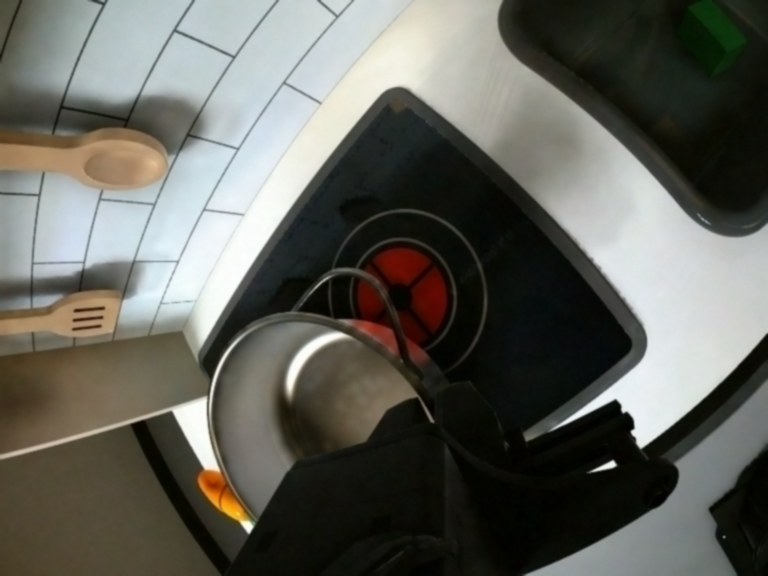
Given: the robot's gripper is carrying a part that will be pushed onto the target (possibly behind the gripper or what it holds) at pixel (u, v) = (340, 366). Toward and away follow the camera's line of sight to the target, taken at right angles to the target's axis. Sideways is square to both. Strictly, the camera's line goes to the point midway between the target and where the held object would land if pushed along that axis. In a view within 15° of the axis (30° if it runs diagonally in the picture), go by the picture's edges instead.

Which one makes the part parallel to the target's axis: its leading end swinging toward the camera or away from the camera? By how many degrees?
Toward, 6.8 degrees
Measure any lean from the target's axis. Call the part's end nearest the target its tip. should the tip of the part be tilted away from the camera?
no
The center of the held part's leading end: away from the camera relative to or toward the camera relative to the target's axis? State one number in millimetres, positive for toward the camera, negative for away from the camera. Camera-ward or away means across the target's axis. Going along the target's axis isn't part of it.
8.4
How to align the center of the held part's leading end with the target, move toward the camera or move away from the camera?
Away
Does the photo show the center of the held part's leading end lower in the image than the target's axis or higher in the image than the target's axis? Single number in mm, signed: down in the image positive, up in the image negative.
32.7
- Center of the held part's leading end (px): (362, 421)
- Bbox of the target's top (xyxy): [200, 95, 637, 534]
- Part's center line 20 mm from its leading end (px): (344, 435)
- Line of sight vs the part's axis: 33.6 degrees
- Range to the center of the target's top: 20.5 cm
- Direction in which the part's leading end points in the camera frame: [0.38, 0.00, 0.92]
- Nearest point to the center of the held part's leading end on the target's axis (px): (321, 374)
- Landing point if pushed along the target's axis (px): (379, 409)
